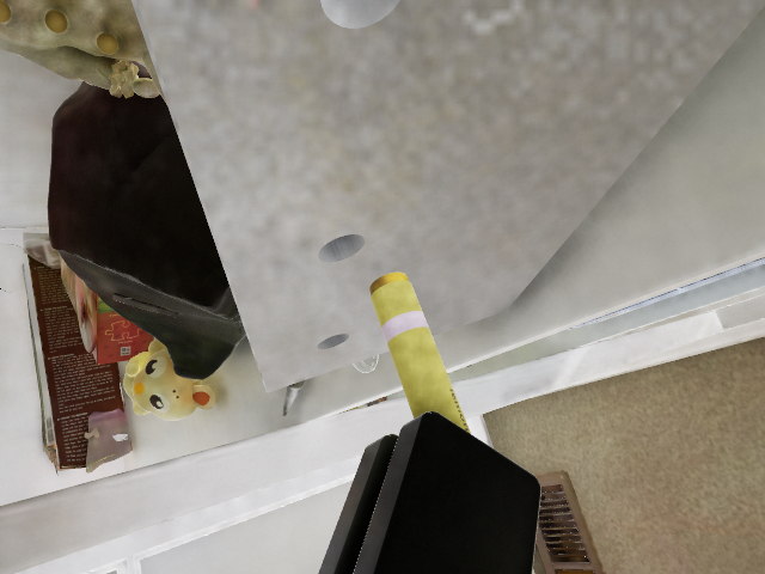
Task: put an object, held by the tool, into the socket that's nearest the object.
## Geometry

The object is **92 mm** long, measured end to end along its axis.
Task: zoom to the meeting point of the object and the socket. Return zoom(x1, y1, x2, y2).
zoom(250, 100, 520, 370)
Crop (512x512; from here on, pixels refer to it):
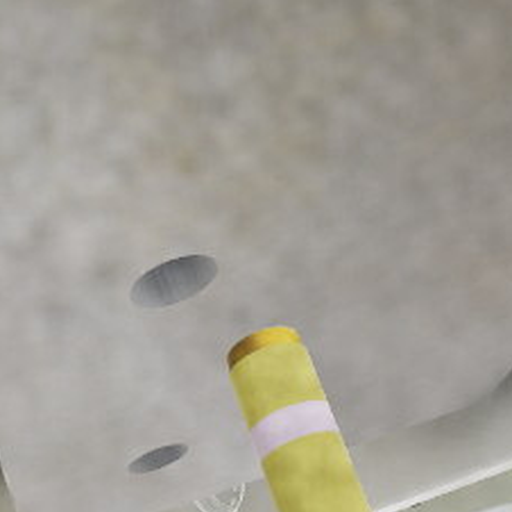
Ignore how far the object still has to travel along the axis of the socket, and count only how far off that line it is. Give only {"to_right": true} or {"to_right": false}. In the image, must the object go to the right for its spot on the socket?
{"to_right": false}
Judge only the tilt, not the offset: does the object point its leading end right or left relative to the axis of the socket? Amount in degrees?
Right, 2 deg
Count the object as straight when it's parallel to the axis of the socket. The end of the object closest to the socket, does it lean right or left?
It leans right.
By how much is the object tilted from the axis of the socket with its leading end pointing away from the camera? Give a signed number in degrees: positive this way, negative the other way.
2
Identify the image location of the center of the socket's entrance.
(174, 282)
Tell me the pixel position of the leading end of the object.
(260, 345)
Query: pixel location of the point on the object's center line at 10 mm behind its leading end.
(296, 438)
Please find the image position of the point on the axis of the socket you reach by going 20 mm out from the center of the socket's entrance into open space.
(247, 465)
